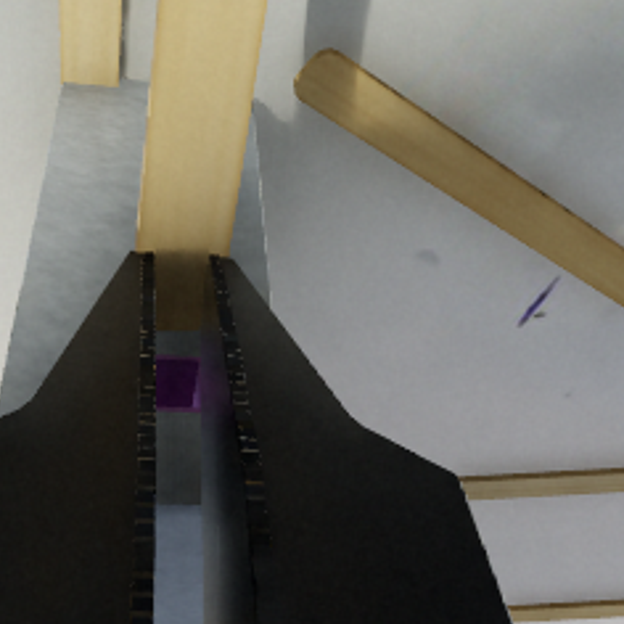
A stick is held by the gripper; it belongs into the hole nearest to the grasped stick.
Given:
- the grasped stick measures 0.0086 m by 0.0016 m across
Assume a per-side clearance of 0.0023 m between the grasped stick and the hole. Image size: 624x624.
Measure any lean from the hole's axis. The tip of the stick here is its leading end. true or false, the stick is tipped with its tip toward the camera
true

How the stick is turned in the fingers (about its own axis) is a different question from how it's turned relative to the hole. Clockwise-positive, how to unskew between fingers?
+7°

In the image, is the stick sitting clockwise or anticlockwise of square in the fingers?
anticlockwise

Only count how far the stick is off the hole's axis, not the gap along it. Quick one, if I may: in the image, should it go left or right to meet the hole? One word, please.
left

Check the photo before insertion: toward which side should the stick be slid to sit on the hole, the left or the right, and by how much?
The left, 3 mm

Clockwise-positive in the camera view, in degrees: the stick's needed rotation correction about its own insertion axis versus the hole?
7°
